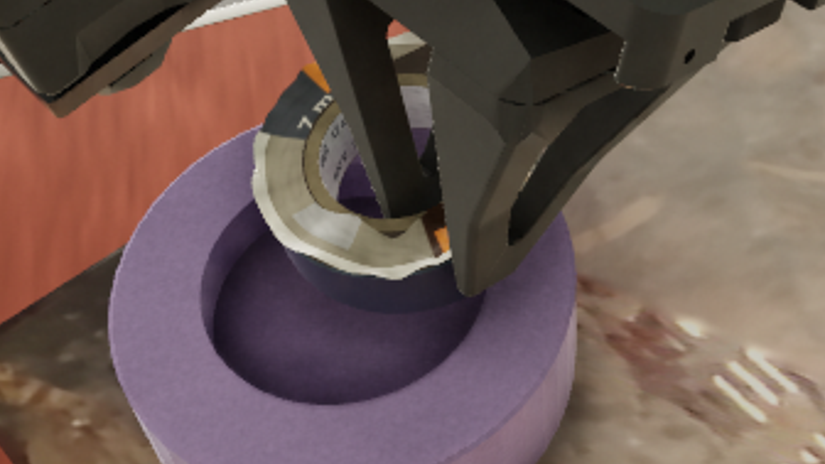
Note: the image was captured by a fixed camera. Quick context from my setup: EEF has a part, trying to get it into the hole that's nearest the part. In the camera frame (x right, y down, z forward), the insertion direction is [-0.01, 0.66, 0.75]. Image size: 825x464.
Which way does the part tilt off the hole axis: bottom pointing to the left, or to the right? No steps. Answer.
Right
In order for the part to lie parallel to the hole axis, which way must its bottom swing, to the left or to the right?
Left
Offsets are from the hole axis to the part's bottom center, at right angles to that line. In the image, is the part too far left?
No
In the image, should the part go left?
Yes
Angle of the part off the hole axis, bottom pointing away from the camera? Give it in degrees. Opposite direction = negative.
5
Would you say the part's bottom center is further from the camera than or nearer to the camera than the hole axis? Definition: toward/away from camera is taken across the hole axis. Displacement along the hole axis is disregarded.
Further
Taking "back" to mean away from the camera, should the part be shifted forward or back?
forward
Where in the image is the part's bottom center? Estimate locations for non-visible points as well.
x=411, y=191
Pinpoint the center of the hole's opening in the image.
x=345, y=275
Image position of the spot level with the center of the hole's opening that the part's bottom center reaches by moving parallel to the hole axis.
x=414, y=206
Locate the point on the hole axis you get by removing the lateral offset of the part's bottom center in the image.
x=341, y=260
